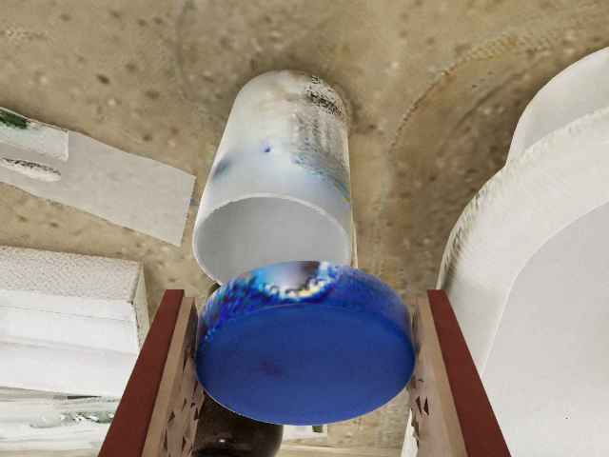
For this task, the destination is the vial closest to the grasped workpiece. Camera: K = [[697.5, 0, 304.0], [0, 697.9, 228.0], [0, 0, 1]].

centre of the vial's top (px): (271, 253)
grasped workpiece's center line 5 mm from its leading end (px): (304, 352)
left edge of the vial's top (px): (190, 244)
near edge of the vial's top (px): (276, 194)
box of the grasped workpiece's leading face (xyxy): [197, 259, 410, 386]
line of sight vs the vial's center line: 48 degrees
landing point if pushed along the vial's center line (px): (312, 227)
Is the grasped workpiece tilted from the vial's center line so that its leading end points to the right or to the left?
left
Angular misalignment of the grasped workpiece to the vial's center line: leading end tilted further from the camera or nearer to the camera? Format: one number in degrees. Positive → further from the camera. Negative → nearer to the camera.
1
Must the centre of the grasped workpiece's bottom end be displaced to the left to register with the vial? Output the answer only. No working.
yes
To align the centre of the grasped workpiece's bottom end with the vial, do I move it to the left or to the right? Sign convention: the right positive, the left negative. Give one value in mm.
-8.4
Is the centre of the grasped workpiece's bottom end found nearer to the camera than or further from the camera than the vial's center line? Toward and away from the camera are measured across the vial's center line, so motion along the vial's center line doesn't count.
nearer
